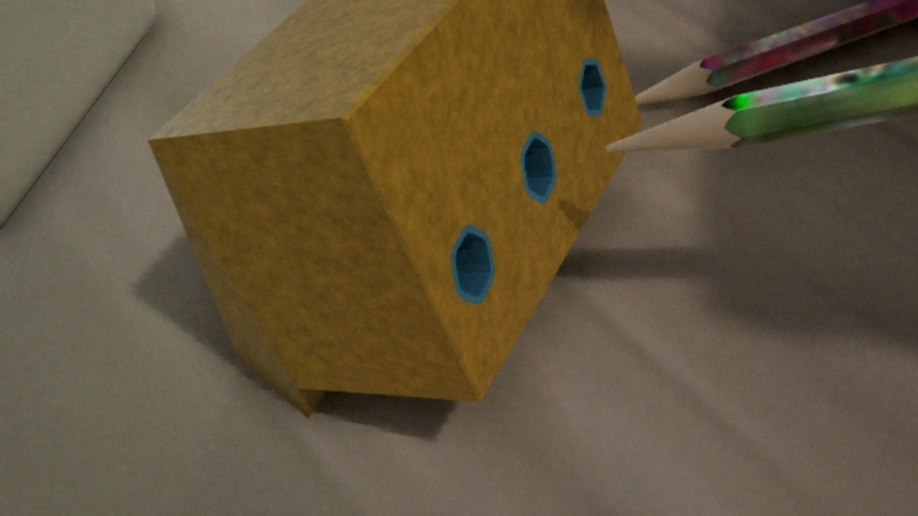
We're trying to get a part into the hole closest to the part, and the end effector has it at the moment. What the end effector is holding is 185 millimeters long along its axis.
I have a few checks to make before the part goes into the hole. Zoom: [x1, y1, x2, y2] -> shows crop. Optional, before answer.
[488, 0, 918, 430]
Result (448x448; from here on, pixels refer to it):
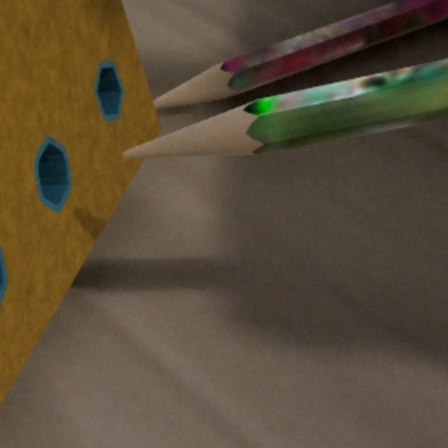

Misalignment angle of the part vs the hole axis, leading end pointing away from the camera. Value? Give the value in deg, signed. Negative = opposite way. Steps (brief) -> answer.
If it were straight, the part would be seen about 64° from end-on
It's seen about 76° from end-on
Its back end leans 76 - 64 = 12° further from the camera, so its leading end points nearer to the camera
Answer: -12

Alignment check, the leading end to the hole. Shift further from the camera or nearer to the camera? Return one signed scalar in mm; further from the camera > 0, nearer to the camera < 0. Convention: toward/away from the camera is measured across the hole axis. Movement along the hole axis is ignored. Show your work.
Leading end at (124, 155), hole at (53, 174)
Gap along the axis ≈ 14.4 mm
Pushed straight in, it lands at (37, 162)
Its miss has a component of 14.6 px nearer to the camera
Scale that way ≈ 3.23 px/mm
Offset = 14.6 / 3.23 = 4.5 mm
Answer: +4.5

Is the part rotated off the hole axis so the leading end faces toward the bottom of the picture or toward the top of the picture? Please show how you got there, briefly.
Leading end at (124, 155)
30 mm back along its center line: (339, 111)
If it were straight, that would be at (334, 138)
The difference has a component of 27.6 px toward the top of the picture
At about 7.64 px/mm, that's 27.6 / 7.64 = 3.6 mm
Its back end leans asin(3.6 / 30) = 7° that way, so its leading end points toward the bottom of the picture
Answer: down

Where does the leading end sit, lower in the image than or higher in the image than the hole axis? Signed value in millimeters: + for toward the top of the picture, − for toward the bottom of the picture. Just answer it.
+2.1

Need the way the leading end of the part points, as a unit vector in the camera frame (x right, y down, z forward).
[-0.91, 0.16, 0.39]

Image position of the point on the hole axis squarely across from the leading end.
(138, 168)
